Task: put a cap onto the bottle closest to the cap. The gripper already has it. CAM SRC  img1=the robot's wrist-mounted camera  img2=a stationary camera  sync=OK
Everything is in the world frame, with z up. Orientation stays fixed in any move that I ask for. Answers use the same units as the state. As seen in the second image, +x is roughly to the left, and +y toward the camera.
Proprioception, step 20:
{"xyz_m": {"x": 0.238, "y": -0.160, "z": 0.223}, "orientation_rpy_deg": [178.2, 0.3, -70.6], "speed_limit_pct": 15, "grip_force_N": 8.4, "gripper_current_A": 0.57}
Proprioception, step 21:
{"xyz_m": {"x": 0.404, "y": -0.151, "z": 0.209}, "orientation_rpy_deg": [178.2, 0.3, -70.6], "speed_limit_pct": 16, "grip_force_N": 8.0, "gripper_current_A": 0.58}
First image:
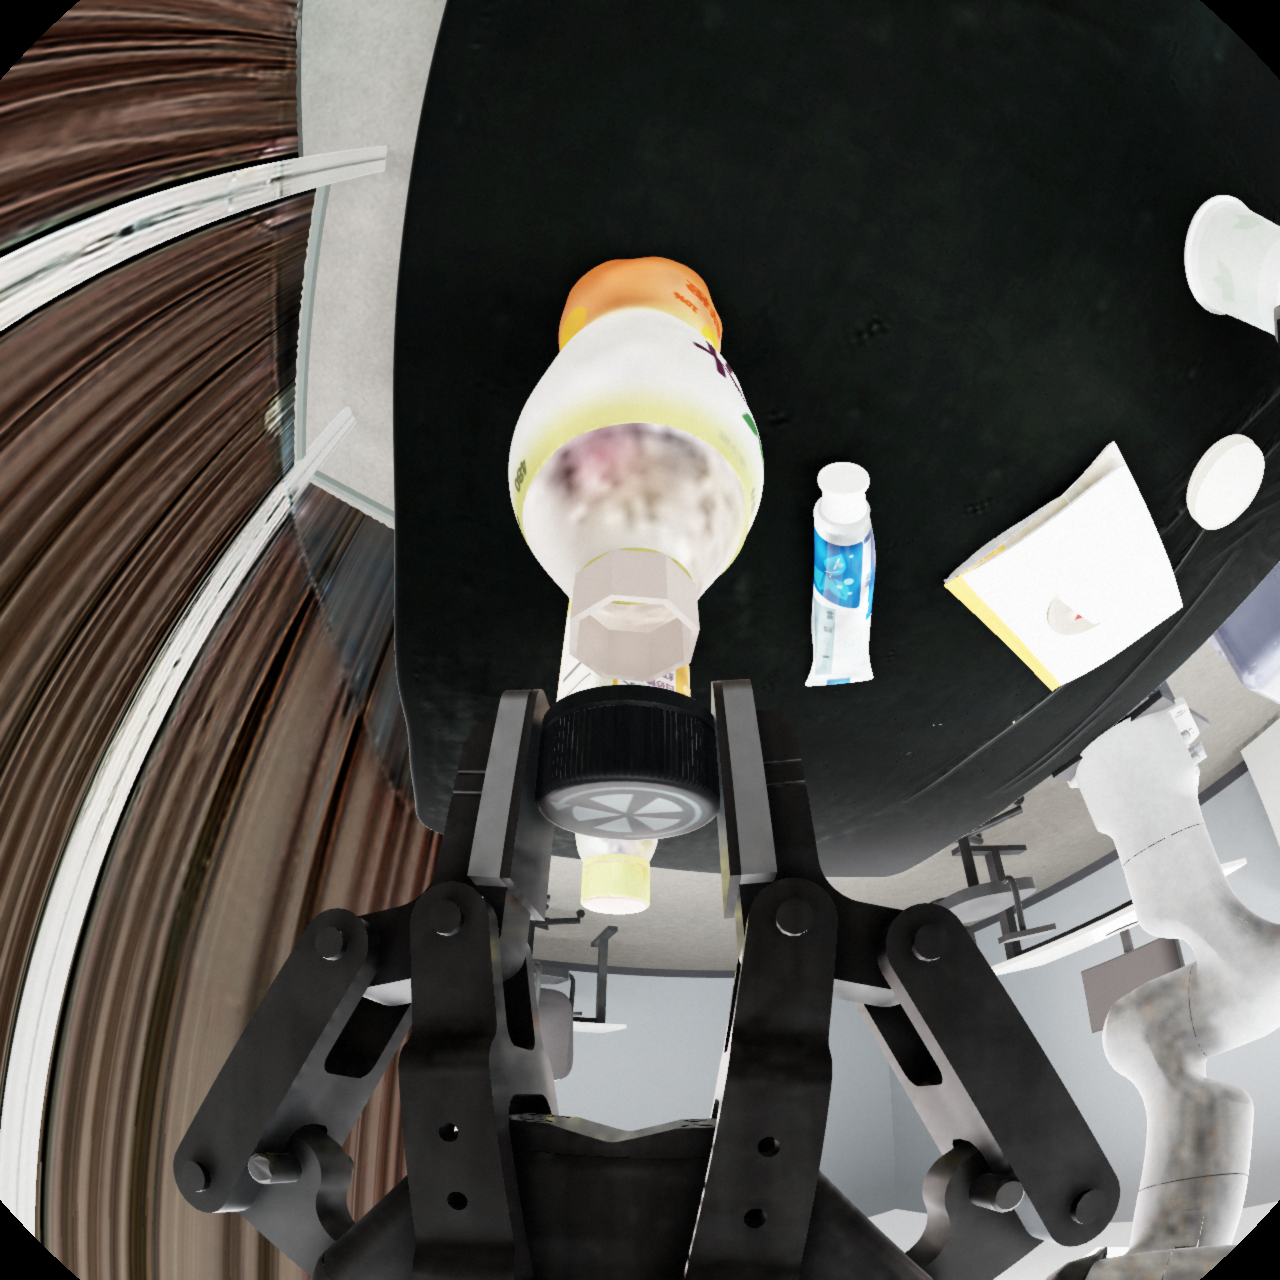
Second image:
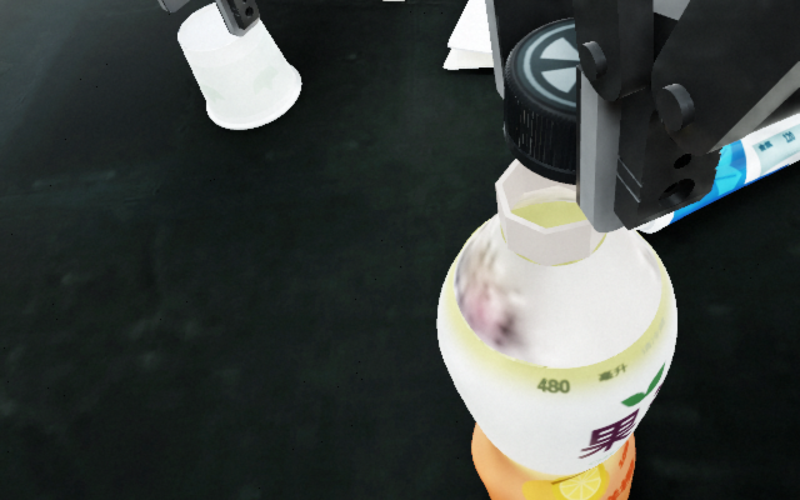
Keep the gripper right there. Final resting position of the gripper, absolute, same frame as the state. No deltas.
{"x": 0.404, "y": -0.151, "z": 0.209}
